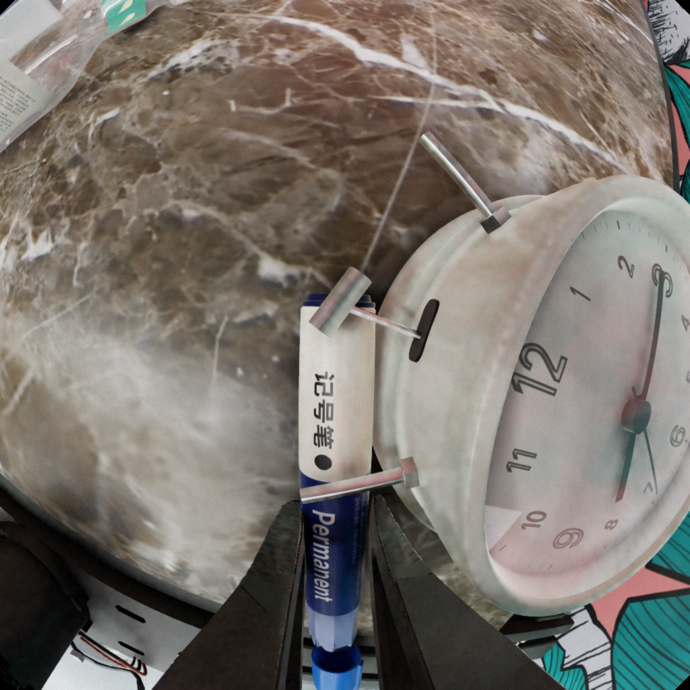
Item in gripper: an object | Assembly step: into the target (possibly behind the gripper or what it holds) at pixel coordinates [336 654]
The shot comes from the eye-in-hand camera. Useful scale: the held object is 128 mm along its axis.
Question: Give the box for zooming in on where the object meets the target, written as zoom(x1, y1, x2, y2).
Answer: zoom(260, 520, 430, 690)
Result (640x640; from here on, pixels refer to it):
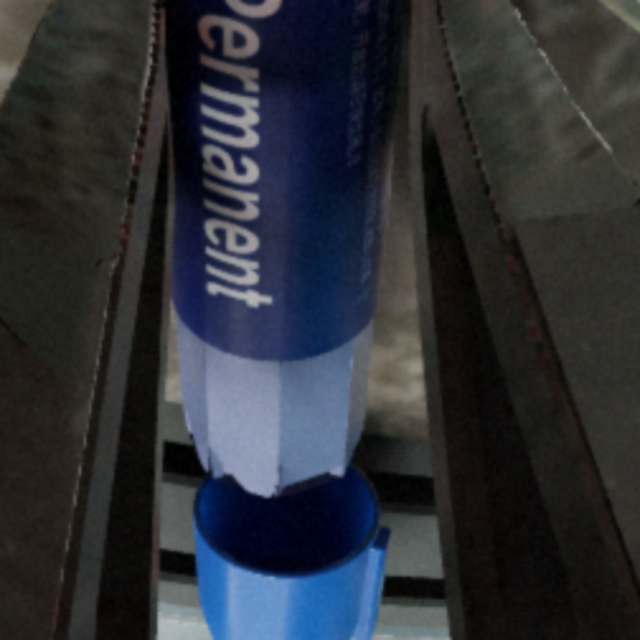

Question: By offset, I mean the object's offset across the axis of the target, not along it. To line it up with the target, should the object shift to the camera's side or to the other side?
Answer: the camera's side

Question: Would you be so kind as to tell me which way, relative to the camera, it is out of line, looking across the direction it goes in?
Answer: Away from the camera

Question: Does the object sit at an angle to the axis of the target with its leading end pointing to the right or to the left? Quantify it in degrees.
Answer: 1° right

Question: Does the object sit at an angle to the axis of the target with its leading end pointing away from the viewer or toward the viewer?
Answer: away

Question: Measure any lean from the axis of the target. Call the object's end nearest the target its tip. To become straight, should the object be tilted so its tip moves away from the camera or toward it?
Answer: It should be tilted so its tip moves toward the camera.
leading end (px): [275, 432]
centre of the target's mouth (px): [286, 507]
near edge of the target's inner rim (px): [284, 572]
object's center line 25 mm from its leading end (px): [276, 301]
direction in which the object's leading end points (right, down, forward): [-0.03, 0.99, 0.12]
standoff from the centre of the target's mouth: 14.2 mm
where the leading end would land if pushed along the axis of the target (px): [273, 496]
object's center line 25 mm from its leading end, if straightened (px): [280, 291]
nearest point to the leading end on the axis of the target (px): [289, 443]
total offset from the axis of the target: 2.2 mm
